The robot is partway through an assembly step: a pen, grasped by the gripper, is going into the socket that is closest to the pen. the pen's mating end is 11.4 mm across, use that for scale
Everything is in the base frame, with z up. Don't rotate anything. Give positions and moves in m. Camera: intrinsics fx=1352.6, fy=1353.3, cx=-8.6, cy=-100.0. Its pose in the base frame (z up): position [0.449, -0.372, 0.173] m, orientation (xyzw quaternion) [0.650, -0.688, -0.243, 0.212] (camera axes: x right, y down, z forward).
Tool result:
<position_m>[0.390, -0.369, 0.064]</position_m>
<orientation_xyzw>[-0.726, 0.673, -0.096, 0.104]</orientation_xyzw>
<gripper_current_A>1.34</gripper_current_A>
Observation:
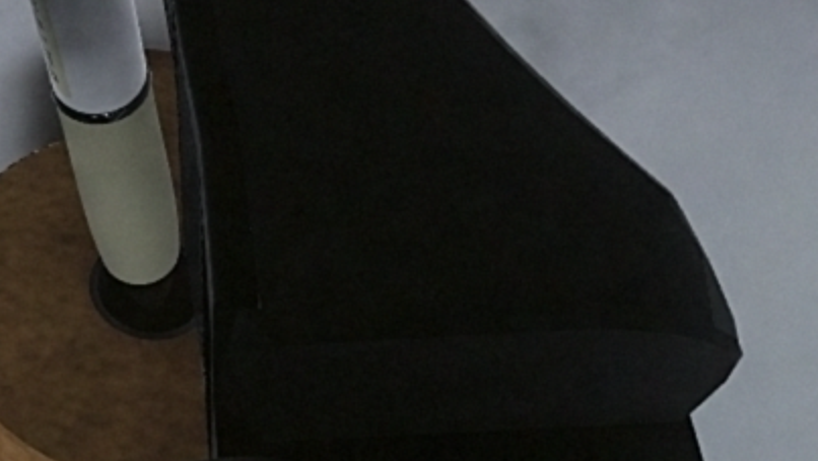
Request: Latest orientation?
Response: [-0.726, 0.673, -0.096, 0.104]
